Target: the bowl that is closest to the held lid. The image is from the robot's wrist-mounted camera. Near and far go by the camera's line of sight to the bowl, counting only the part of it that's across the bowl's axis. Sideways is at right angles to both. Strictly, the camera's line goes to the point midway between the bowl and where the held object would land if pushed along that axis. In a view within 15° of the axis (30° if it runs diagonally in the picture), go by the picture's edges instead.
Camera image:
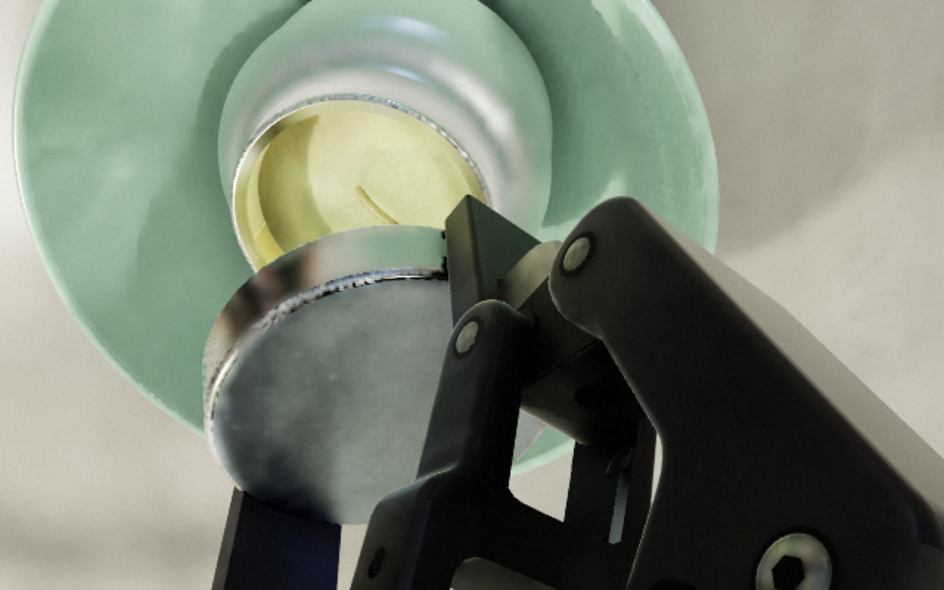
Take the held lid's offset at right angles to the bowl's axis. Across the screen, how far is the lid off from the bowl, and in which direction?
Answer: 13.6 mm to the right

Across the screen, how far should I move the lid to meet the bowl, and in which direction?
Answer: 13.6 mm to the left

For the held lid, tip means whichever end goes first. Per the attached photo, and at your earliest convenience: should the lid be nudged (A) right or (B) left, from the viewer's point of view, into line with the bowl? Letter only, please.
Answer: B

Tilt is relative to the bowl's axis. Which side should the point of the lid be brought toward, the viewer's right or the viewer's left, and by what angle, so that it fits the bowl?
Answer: The viewer's right, 21°

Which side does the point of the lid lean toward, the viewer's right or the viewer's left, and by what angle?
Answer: The viewer's left, 21°

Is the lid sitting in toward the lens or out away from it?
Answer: out

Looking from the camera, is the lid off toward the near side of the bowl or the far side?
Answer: Far side

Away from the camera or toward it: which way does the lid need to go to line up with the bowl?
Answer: toward
